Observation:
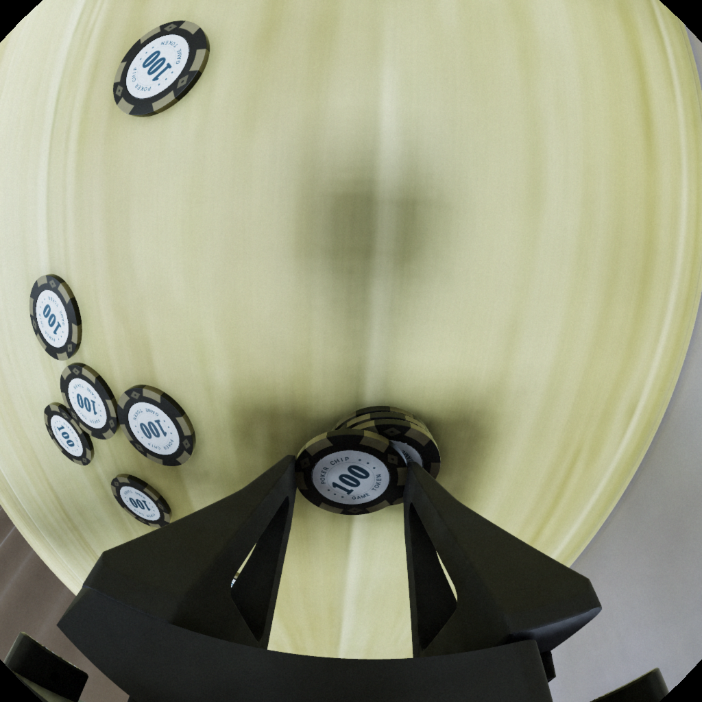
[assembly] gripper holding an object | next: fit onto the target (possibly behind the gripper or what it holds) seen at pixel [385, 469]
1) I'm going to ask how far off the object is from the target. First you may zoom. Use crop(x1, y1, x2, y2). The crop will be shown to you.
crop(180, 300, 500, 620)
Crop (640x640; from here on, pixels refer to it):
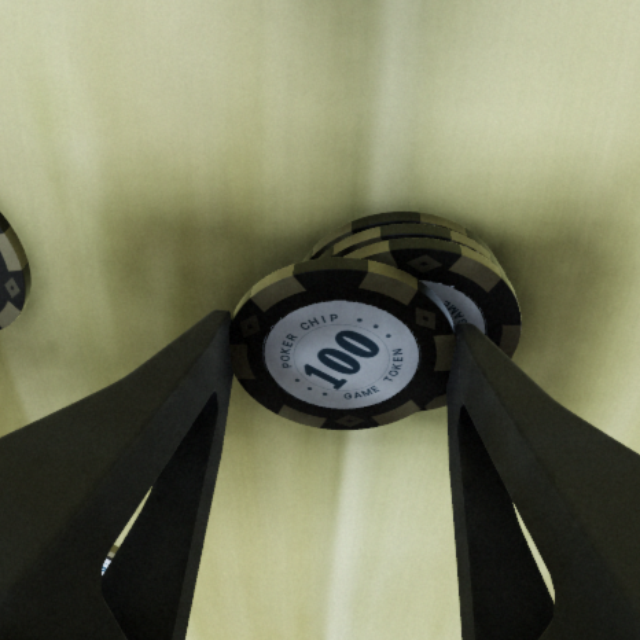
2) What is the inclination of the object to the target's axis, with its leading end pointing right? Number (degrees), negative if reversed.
0
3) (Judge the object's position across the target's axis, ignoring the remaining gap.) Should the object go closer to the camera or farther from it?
Closer
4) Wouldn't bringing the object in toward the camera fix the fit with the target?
Yes
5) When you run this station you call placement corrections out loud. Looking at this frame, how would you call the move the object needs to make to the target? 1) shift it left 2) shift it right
2
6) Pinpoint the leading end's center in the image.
(341, 346)
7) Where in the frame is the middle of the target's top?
(410, 339)
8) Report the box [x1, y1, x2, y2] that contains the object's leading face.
[229, 256, 455, 418]
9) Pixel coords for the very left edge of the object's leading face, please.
(230, 345)
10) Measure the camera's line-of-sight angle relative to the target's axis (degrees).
43
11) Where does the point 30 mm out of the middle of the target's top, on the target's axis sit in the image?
(420, 475)
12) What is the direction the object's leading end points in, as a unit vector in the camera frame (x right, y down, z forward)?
[0.03, -0.37, 0.93]
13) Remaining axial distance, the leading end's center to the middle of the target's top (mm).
1 mm
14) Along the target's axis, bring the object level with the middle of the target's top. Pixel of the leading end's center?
(342, 344)
